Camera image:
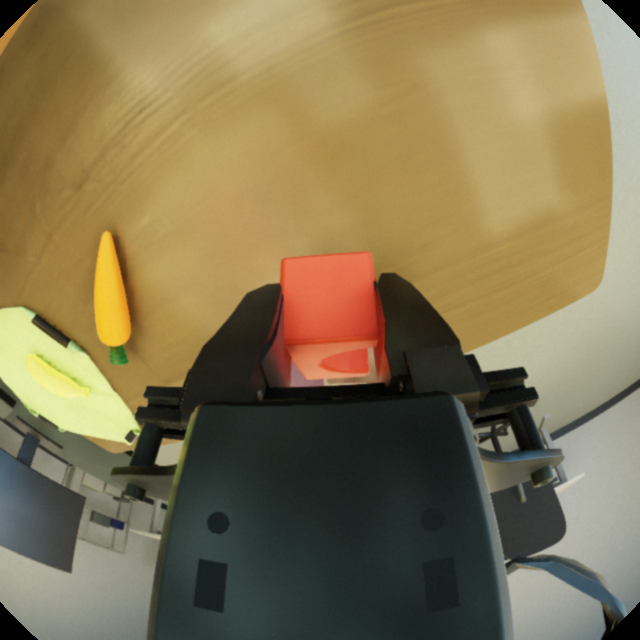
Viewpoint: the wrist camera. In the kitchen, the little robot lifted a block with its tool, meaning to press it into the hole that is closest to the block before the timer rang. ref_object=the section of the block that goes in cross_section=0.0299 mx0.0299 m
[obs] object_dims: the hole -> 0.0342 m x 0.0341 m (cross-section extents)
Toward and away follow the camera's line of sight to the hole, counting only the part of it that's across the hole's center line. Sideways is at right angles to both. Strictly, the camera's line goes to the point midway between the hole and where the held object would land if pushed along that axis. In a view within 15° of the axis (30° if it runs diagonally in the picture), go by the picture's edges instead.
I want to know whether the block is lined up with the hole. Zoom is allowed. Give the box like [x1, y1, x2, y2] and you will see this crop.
[230, 220, 460, 450]
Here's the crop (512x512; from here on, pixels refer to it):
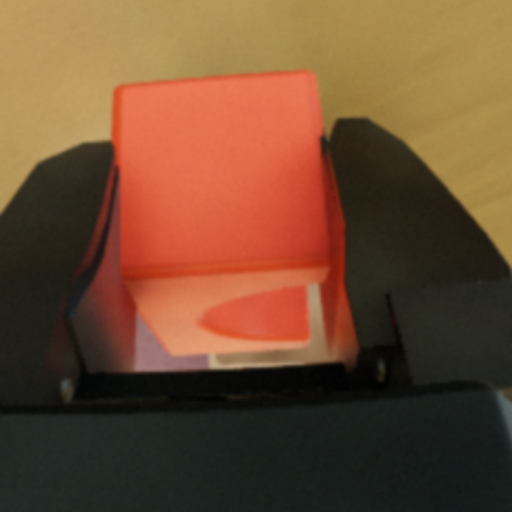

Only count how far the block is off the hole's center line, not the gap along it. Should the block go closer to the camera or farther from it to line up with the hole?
Farther

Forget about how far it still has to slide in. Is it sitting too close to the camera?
Yes

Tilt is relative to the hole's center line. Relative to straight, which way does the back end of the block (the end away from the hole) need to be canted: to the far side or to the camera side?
Far side

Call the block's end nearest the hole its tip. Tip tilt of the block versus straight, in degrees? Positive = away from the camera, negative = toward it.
+6°

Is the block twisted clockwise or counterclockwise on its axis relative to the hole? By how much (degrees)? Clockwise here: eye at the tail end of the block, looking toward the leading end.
counterclockwise, 1°

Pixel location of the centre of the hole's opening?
(282, 296)

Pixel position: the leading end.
(234, 285)

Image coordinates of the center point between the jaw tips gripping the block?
(220, 185)

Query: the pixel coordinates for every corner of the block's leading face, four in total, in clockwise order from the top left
(164, 226), (296, 216), (308, 348), (167, 357)

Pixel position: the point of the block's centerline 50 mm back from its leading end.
(216, 190)

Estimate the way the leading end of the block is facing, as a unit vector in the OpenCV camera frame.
[0.10, 0.36, 0.93]

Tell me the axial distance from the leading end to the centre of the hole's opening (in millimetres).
19.7 mm

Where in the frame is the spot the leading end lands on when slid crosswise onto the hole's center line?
(297, 269)
